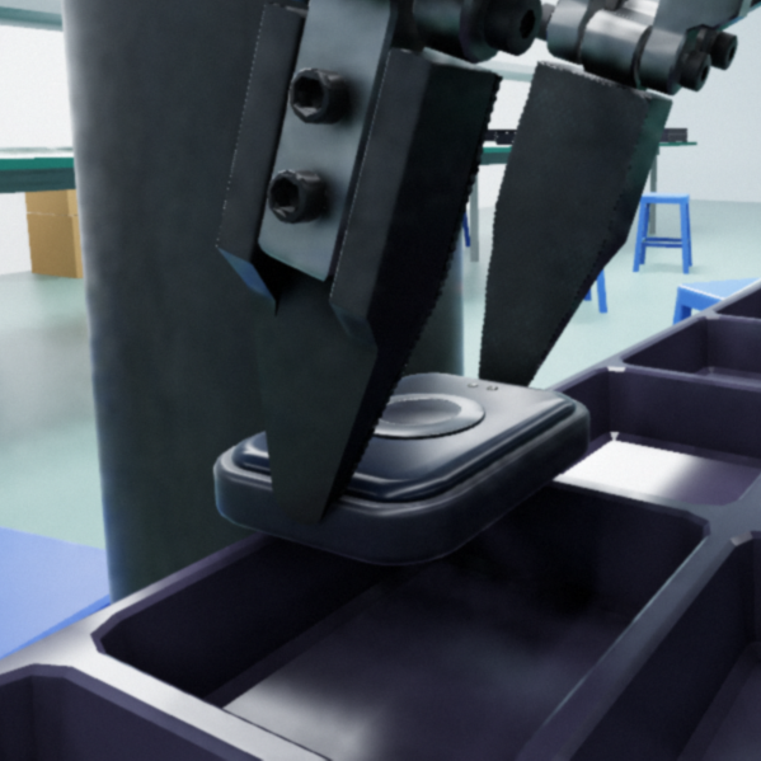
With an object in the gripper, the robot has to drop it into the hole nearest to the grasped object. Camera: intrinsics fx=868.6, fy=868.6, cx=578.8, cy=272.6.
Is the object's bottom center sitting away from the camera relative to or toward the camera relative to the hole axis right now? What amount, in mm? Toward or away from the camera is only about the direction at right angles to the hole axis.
15 mm away

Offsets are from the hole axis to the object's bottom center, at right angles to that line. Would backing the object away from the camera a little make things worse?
Yes

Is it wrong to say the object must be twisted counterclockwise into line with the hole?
Yes

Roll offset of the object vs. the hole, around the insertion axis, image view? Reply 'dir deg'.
ccw 2

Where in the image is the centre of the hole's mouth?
[440, 570]

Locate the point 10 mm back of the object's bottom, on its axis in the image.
[418, 415]

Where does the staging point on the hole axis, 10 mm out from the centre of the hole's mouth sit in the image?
[439, 501]

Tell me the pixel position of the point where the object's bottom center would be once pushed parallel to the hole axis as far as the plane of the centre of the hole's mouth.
[420, 523]
